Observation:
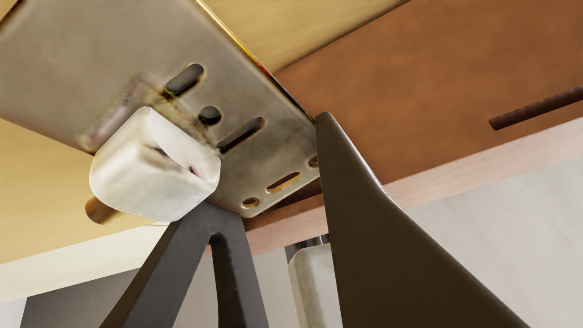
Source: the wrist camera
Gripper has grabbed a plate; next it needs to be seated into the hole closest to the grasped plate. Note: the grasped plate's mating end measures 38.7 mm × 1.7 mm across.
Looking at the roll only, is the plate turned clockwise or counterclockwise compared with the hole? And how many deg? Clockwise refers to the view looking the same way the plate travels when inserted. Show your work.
Across its leading end, its midline runs from (250, 217) to (344, 161)
Matched to the hole, that would run from (250, 210) to (347, 167)
So it's rolled about 8° counterclockwise
Answer: counterclockwise, 8°
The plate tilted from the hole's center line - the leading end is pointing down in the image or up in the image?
down
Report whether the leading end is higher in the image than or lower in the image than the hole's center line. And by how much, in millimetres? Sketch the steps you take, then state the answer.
Leading end at (294, 191), hole at (299, 195)
Gap along the axis ≈ 8.2 mm
Pushed straight in, it lands at (304, 197)
Its miss has a component of 2.7 px down in the image
Scale that way ≈ 2.84 px/mm
Offset = 2.7 / 2.84 = 1.0 mm
Answer: lower, 1.0 mm
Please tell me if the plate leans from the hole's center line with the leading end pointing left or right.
right
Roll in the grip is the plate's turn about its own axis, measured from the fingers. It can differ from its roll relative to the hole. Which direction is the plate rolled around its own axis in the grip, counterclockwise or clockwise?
counterclockwise
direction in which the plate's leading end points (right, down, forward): [0.55, 0.43, 0.72]
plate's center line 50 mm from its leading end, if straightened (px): (158, 100)
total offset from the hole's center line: 2.3 mm
